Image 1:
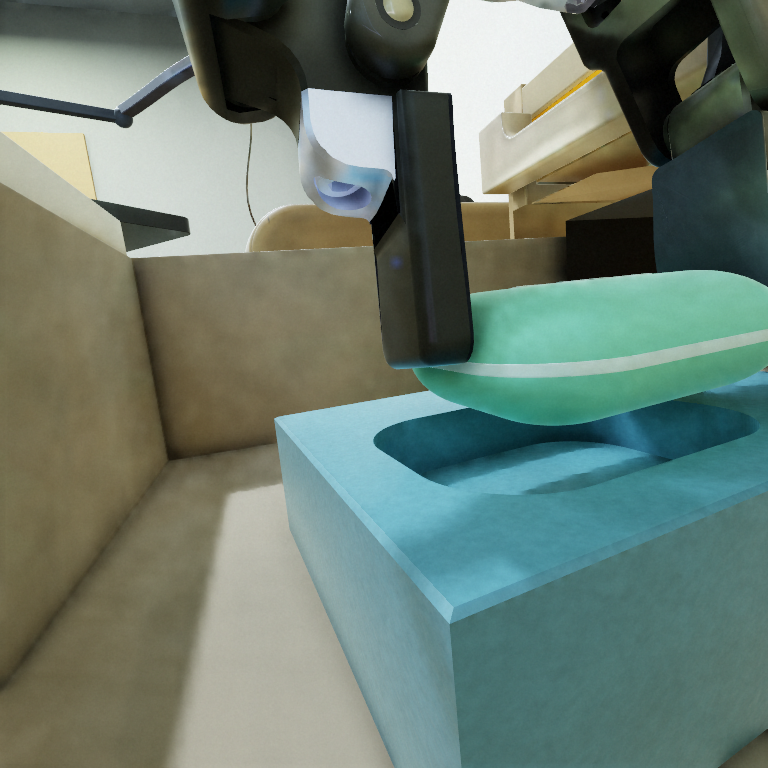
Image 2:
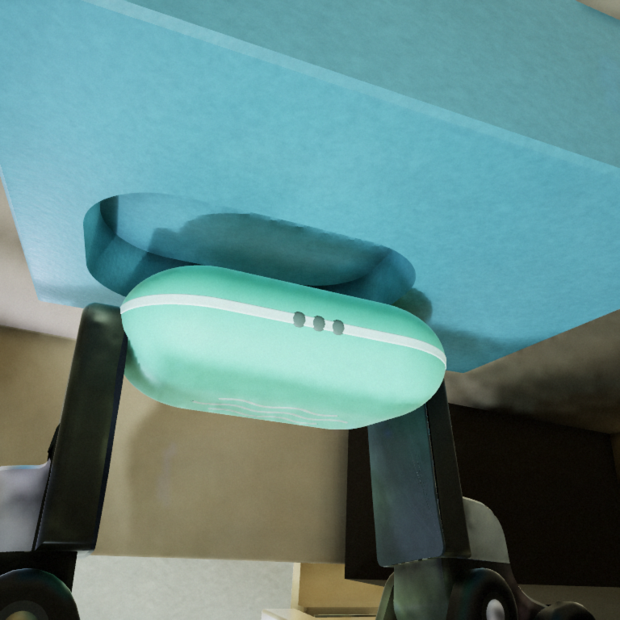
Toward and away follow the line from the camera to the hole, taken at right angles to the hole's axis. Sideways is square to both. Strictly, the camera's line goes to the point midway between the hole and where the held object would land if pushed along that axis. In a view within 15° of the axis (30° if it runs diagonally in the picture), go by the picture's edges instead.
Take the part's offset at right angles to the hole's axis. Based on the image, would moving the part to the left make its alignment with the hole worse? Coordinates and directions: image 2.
No
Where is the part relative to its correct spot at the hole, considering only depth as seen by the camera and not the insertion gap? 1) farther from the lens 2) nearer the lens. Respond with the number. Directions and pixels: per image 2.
1
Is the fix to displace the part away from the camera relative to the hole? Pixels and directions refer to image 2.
No
